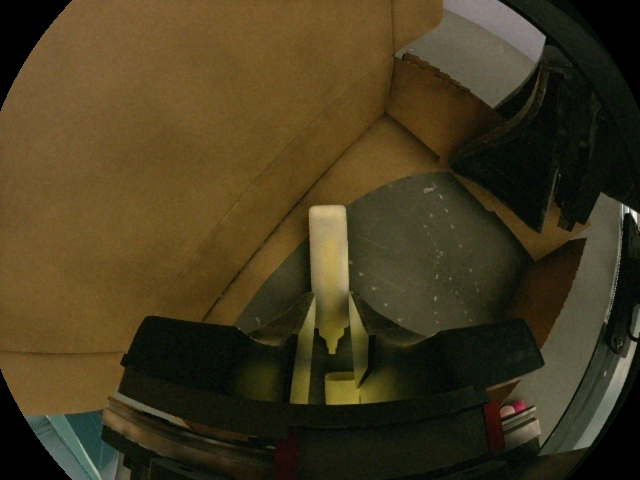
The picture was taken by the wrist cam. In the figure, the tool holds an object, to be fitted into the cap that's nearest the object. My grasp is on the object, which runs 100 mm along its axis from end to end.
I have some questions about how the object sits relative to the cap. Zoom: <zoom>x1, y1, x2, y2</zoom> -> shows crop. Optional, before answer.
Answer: <zoom>290, 300, 390, 400</zoom>
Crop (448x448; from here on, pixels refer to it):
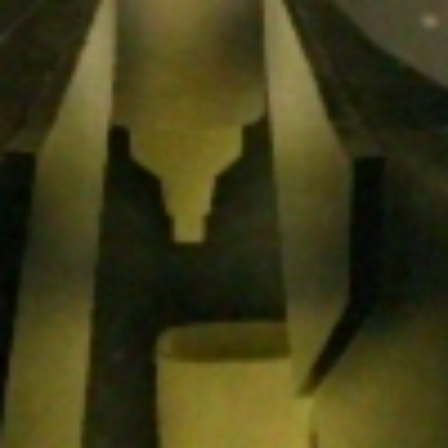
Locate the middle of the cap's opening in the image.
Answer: (234, 341)
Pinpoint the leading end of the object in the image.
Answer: (188, 239)
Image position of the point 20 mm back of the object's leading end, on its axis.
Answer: (185, 126)
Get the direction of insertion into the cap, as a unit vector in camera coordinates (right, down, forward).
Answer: [0.04, 0.99, -0.14]
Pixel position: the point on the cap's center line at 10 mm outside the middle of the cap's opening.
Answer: (233, 283)
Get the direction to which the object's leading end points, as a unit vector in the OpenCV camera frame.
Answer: [0.04, 1.00, 0.06]
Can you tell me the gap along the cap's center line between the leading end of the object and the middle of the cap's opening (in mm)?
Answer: 15 mm
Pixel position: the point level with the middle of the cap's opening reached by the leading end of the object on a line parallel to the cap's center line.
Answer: (191, 326)
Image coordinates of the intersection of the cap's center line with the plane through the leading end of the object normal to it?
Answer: (232, 251)
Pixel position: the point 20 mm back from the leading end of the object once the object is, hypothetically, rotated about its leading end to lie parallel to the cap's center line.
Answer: (184, 117)
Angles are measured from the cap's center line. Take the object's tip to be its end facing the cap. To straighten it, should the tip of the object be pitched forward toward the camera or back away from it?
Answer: The tip should be pitched forward toward the camera.
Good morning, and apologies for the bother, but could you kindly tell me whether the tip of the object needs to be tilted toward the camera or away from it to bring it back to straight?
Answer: Toward
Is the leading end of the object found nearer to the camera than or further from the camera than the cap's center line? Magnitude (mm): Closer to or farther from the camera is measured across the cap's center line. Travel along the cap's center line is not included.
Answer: Further, 6 mm
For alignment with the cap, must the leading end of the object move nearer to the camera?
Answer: Yes
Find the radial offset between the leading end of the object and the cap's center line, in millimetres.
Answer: 9 mm
